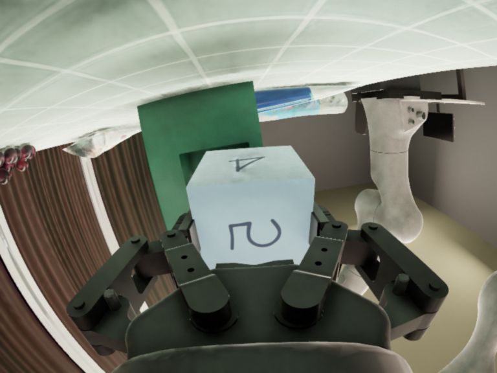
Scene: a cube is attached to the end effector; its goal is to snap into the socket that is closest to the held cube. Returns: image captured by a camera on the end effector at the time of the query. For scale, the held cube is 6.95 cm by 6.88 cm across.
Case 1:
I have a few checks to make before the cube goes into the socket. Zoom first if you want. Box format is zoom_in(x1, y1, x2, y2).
zoom_in(110, 40, 370, 300)
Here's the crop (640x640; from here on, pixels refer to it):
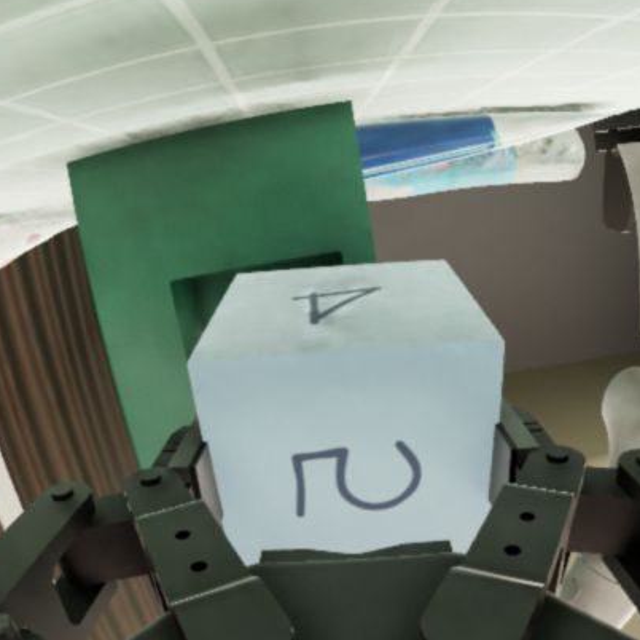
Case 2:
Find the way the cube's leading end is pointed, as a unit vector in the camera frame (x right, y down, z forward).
[-0.01, -0.41, 0.91]
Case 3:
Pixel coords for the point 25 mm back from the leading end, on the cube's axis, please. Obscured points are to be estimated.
[349, 394]
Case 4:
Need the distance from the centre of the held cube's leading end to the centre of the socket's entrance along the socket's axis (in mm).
32.7 mm
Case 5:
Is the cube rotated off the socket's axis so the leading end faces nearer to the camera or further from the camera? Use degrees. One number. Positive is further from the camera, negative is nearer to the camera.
-7
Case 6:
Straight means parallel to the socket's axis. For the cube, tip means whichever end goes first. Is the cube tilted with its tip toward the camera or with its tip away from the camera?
It's tilted 7° with its tip toward the camera.
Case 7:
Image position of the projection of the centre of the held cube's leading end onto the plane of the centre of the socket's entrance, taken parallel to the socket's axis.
[345, 336]
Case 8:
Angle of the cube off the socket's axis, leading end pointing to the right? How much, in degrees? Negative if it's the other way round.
-1
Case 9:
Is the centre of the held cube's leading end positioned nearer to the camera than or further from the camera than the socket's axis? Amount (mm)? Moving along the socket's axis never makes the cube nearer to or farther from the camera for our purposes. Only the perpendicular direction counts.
Nearer, 10.6 mm
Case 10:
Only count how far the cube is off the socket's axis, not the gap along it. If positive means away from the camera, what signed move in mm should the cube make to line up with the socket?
+10.6 mm
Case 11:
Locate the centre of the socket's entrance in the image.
[268, 349]
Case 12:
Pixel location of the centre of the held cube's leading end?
[347, 360]
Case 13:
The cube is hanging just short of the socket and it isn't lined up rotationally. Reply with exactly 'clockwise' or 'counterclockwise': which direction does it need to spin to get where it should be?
counterclockwise
